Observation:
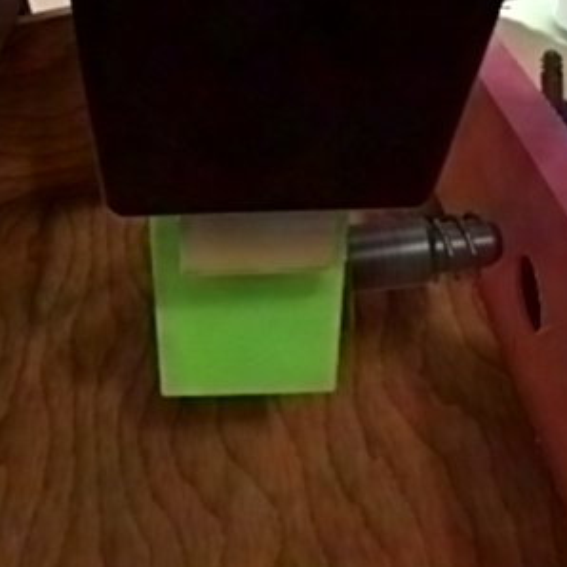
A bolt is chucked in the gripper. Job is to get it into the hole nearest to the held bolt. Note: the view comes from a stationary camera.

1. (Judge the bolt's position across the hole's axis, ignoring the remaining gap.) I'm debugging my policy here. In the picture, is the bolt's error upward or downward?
Upward
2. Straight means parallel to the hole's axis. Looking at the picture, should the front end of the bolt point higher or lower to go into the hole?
higher
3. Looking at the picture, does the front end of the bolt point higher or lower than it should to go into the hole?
lower
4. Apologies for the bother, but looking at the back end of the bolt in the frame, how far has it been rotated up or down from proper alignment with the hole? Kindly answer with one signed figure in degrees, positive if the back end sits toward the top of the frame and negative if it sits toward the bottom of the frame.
+2°
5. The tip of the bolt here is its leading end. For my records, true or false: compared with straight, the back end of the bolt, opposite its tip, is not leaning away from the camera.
True
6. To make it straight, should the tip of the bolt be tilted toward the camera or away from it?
The tip should be tilted 3° toward the camera.
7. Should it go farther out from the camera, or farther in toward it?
Farther out from the camera, 5 mm.
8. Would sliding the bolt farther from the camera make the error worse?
No
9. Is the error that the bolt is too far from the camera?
No
